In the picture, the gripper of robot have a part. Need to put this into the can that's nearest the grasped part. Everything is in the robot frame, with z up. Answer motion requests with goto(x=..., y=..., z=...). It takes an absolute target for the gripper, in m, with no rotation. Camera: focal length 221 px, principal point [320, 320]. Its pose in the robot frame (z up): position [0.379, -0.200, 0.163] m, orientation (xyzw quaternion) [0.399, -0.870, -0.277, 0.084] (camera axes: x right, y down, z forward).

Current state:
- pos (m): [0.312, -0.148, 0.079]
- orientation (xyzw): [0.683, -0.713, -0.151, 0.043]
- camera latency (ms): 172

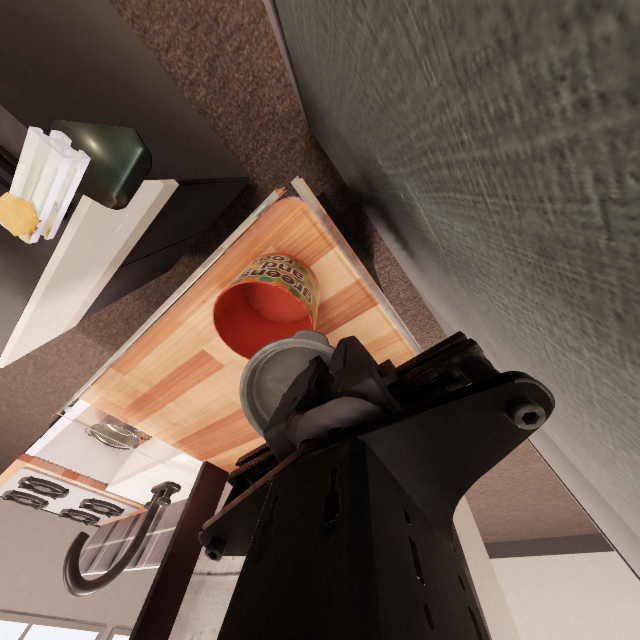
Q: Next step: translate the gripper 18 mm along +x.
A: goto(x=0.330, y=-0.148, z=0.079)
